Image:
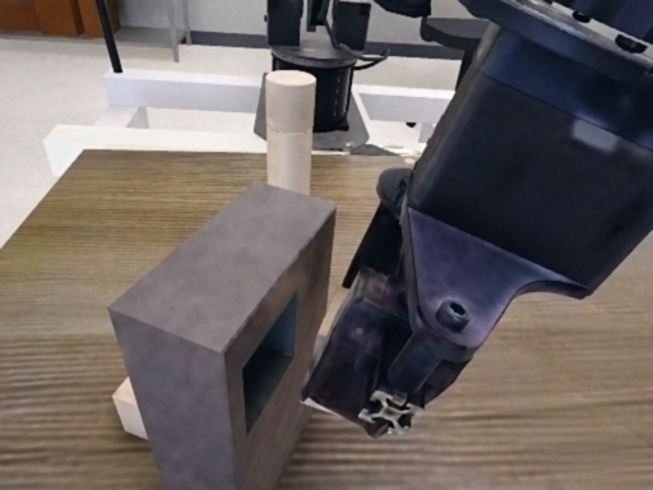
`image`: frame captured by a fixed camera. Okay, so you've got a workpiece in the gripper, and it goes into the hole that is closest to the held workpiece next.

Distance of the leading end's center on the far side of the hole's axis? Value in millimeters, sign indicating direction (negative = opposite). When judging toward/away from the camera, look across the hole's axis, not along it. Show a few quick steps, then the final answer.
Leading end at (319, 340), hole at (272, 362)
Gap along the axis ≈ 8.5 mm
Pushed straight in, it lands at (295, 332)
Its miss has a component of 11.0 px away from the camera
Scale that way ≈ 0.88 px/mm
Offset = 11.0 / 0.88 = 12.5 mm
So: 12.5
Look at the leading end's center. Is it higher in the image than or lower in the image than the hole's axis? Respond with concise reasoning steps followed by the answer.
Leading end at (319, 340), hole at (272, 362)
Gap along the axis ≈ 8.5 mm
Pushed straight in, it lands at (295, 332)
Its miss has a component of 36.3 px up in the image
Scale that way ≈ 3.25 px/mm
Offset = 36.3 / 3.25 = 11.2 mm
So: Higher
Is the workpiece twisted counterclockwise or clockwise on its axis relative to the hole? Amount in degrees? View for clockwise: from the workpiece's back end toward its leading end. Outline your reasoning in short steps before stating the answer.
Across its leading end, its midline runs from (310, 372) to (328, 306)
Matched to the hole, that would run from (312, 366) to (326, 311)
So it's rolled about 11° clockwise
So: Clockwise, 11°
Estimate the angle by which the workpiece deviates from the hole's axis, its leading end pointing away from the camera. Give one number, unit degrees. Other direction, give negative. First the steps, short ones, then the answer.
If it were straight, the workpiece would be seen about 78° from end-on
It's seen about 87° from end-on
Its back end leans 87 - 78 = 9° away from the camera, so its leading end points toward the camera
So: -9
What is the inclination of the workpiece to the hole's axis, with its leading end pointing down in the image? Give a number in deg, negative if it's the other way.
2
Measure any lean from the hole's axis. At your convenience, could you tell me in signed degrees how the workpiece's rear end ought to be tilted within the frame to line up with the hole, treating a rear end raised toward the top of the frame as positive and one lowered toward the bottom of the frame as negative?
-2°
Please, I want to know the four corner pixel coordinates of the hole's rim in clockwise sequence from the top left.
(297, 290), (294, 356), (246, 437), (242, 369)
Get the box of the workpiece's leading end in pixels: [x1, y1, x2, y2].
[298, 283, 338, 403]
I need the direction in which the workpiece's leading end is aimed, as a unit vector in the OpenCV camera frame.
[-0.95, -0.29, 0.11]
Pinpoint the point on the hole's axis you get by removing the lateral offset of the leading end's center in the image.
(298, 372)
